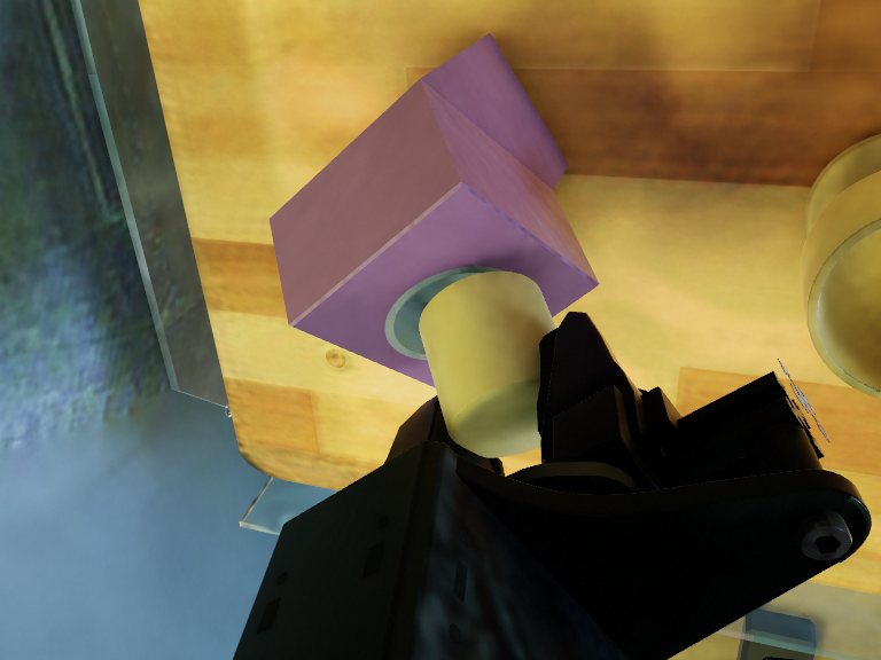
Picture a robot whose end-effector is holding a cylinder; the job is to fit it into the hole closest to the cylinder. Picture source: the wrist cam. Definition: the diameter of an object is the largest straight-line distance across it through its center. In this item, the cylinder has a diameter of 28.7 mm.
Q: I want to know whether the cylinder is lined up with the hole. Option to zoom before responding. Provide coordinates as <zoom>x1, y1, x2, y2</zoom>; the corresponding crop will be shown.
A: <zoom>270, 170, 560, 460</zoom>
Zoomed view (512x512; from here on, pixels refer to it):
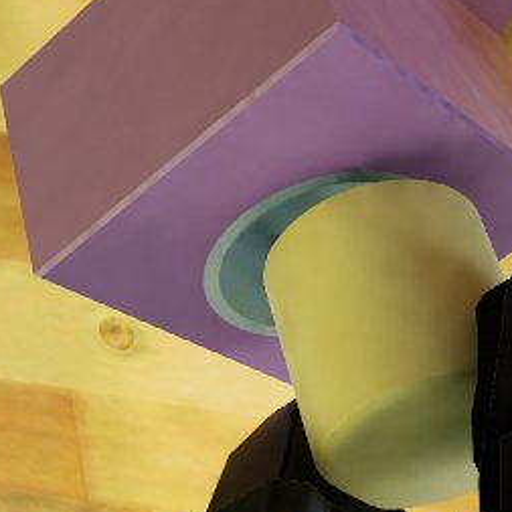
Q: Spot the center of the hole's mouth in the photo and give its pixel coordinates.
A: (328, 259)
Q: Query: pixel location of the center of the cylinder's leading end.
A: (373, 257)
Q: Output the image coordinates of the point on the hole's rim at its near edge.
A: (303, 192)
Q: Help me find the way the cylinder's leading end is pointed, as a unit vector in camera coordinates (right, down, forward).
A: [-0.23, -0.77, 0.60]
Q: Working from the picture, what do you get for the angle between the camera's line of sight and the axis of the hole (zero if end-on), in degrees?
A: 54°
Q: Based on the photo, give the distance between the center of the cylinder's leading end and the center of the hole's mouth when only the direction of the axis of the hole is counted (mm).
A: 5.0 mm
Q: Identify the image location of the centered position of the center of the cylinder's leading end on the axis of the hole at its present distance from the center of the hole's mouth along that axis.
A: (338, 288)
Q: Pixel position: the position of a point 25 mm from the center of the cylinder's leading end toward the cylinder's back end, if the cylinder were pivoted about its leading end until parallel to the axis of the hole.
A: (433, 420)
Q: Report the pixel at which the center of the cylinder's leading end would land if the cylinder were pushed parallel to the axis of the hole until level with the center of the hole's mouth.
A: (362, 227)
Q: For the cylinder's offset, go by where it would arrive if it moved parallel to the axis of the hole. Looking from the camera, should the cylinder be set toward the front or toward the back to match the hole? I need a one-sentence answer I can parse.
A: It should be set toward the back.
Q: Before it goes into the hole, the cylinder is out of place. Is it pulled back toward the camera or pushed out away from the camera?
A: Pulled back
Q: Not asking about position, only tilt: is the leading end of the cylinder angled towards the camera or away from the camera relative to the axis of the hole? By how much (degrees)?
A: away, 1°
